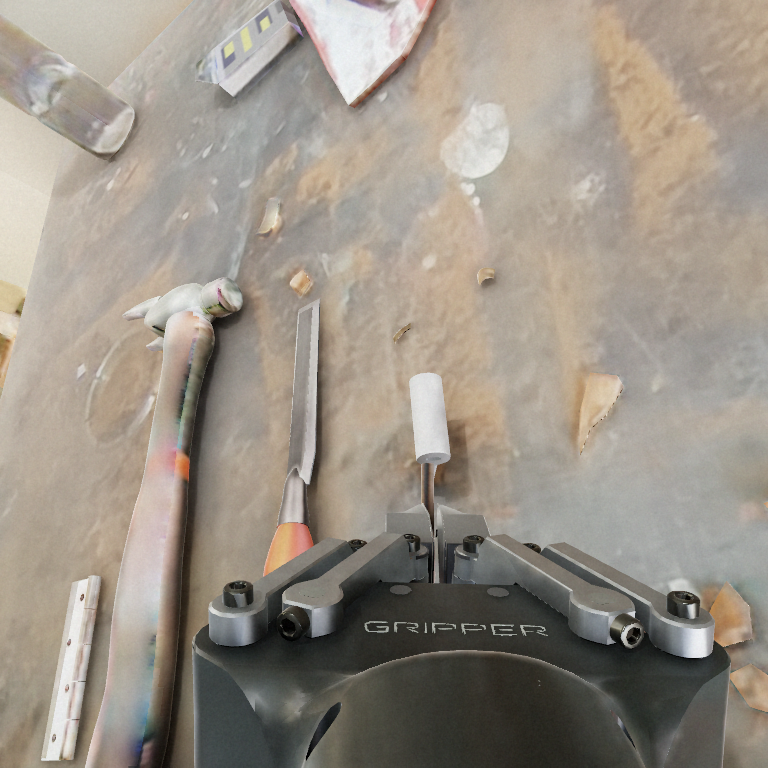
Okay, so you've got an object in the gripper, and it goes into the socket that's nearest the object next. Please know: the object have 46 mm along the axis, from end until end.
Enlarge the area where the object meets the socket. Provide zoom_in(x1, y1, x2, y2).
zoom_in(390, 440, 500, 550)
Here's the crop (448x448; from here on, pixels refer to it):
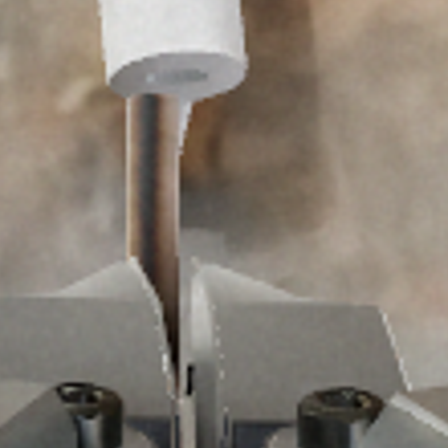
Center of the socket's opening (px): (177, 77)
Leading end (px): (152, 96)
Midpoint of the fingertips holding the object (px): (156, 272)
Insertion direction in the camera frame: [-0.06, -0.88, 0.48]
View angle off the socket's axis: 68 deg
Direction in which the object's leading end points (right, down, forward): [0.02, -0.88, 0.48]
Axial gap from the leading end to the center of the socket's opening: 3.5 mm
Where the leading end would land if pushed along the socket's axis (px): (148, 59)
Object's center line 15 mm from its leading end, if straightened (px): (168, 261)
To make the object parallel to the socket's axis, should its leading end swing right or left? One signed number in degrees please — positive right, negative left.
-4
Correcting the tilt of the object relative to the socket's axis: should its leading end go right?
No
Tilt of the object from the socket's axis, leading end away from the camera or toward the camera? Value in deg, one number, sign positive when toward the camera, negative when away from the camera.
-1
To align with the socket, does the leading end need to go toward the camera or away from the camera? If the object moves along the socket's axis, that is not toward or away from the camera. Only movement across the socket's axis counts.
Away
